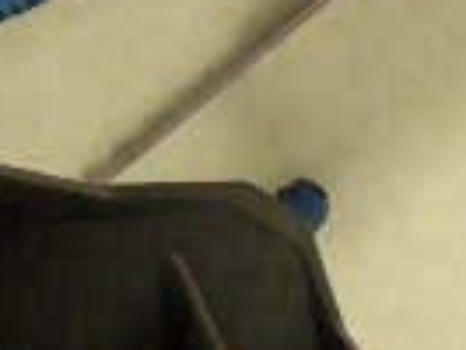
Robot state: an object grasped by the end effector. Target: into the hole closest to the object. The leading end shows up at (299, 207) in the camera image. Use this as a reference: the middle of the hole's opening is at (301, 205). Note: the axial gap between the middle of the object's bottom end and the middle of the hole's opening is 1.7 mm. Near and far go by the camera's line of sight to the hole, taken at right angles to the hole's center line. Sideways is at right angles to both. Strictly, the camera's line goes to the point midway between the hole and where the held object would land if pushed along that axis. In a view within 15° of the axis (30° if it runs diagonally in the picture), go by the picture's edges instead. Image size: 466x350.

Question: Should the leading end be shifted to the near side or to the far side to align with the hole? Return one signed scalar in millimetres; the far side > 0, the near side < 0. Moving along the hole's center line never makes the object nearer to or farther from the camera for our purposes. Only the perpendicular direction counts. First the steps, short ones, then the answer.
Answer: Leading end at (299, 207), hole at (301, 205)
Gap along the axis ≈ 1.7 mm
Pushed straight in, it lands at (302, 203)
Its miss has a component of 2.4 px to the near side
Scale that way ≈ 5.7 px/mm
Offset = 2.4 / 5.7 = 0.4 mm
So: 0.4

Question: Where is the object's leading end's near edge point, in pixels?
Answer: (311, 187)

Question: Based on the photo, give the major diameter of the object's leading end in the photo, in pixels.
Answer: 53

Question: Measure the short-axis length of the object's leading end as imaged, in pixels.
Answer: 45

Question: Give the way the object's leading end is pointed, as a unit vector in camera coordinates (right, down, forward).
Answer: [0.25, -0.26, 0.93]

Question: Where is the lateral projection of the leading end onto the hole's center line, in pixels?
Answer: (298, 209)
